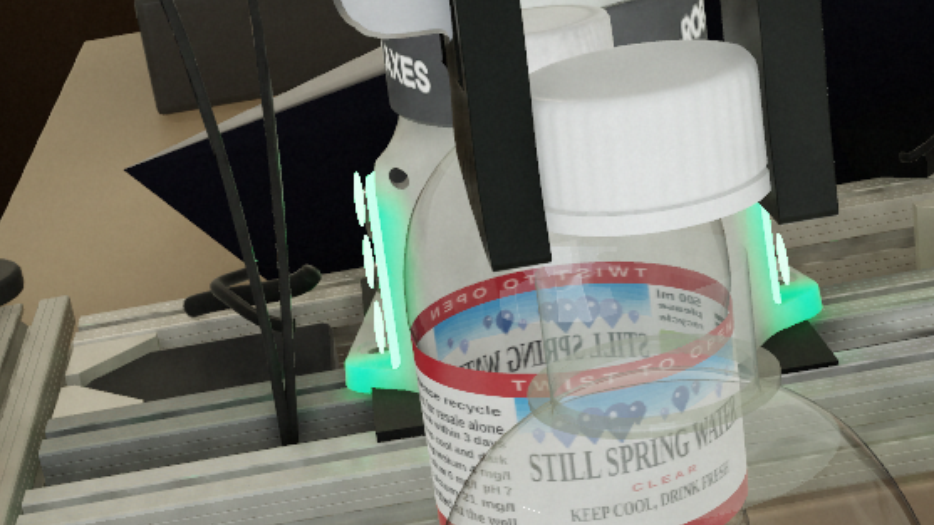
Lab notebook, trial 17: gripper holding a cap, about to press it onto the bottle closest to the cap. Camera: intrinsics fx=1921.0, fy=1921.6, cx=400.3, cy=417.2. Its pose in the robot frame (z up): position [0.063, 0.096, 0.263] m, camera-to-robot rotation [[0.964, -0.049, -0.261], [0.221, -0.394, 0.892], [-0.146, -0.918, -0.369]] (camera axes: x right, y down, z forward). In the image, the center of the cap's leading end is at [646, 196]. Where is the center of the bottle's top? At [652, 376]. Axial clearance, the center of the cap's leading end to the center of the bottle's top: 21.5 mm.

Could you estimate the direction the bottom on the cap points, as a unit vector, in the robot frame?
[0.01, 0.01, -1.00]
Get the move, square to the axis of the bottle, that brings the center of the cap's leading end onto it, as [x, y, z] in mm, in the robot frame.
[-1.4, -1.3, 0.0]
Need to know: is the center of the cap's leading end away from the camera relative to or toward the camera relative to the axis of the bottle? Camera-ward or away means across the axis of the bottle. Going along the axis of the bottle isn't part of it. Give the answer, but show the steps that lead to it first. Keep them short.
Bottom at [646, 196], bottle at [652, 376]
Gap along the axis ≈ 21.5 mm
Pushed straight on, it lands at [664, 371]
Its miss has a component of 3.6 px away from the camera
Scale that way ≈ 3.11 px/mm
Offset = 3.6 / 3.11 = 1.2 mm
So: away
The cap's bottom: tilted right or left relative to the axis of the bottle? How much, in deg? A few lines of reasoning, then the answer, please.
Bottom at [646, 196]
10 mm back along its center line: [637, 110]
If it were straight, that would be at [637, 110]
The difference has a component of 0.7 px left
At about 9.05 px/mm, that's 0.7 / 9.05 = 0.1 mm
Its back end leans asin(0.1 / 10) = 1° that way, so its bottom points right
So: right, 1 deg
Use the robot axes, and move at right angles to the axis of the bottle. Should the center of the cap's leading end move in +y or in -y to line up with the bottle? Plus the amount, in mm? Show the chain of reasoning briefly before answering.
Move right ≈ -1.5 mm, along [0.99, 0.14, 0.00]
Move away from the camera ≈ -1.1 mm, along [-0.14, 0.99, 0.00]
y: -1.5 × 0.14 + -1.1 × 0.99 = -1.3 mm
So: -y, 1.3 mm
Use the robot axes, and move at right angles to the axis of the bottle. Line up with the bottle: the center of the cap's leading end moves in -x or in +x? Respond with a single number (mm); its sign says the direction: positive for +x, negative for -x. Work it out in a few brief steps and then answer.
Move right ≈ -1.5 mm, along [0.99, 0.14, 0.00]
Move away from the camera ≈ -1.1 mm, along [-0.14, 0.99, 0.00]
x: -1.5 × 0.99 + -1.1 × -0.14 = -1.3 mm
So: -1.3
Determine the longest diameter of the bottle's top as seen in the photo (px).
254 px
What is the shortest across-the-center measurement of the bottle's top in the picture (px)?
92 px
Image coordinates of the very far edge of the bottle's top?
[648, 332]
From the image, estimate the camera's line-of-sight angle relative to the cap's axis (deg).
74 deg
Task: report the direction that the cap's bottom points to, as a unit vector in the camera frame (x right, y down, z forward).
[0.15, 0.91, 0.37]
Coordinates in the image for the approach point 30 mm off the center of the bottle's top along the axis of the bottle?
[625, 127]
